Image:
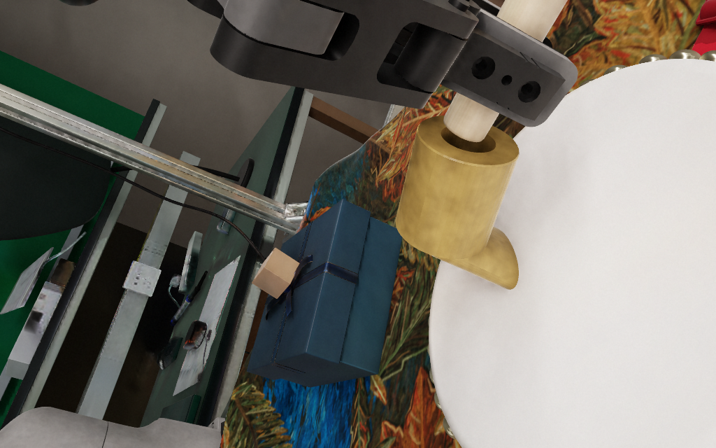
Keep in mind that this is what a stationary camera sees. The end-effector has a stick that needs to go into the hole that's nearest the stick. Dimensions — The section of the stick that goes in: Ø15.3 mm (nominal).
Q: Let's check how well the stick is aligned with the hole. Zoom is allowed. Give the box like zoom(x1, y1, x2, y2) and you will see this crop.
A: zoom(350, 0, 610, 260)
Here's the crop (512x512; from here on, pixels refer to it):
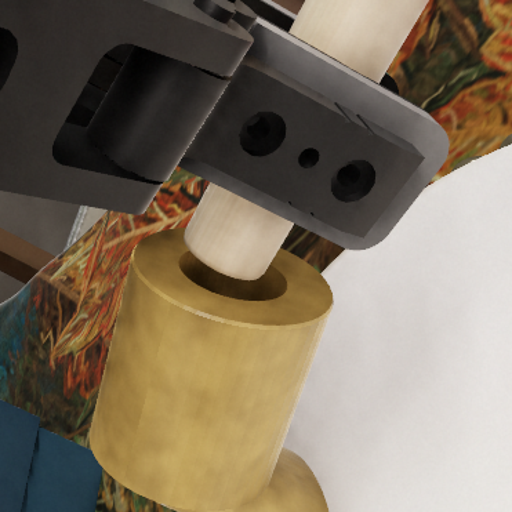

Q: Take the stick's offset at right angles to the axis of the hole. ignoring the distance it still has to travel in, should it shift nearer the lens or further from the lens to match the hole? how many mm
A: further from the lens, 3.1 mm

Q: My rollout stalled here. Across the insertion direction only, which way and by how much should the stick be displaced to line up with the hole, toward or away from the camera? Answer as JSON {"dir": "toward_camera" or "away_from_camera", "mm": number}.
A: {"dir": "away_from_camera", "mm": 3.1}

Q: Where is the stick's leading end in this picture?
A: (220, 258)

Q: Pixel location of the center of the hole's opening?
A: (232, 273)

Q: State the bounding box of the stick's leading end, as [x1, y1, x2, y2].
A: [180, 233, 260, 284]

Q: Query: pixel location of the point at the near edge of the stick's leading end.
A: (216, 274)

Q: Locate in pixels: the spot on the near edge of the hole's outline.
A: (226, 296)

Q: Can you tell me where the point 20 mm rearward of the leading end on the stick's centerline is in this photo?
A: (280, 152)

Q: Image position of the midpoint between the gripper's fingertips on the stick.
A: (345, 144)

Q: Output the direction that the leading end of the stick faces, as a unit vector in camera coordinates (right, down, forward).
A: [-0.37, 0.75, 0.54]

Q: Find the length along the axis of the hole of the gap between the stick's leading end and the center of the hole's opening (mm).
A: 3.5 mm

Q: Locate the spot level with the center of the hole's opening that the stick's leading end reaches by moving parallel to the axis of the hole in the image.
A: (215, 276)

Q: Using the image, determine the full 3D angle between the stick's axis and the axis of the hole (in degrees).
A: 13.2°
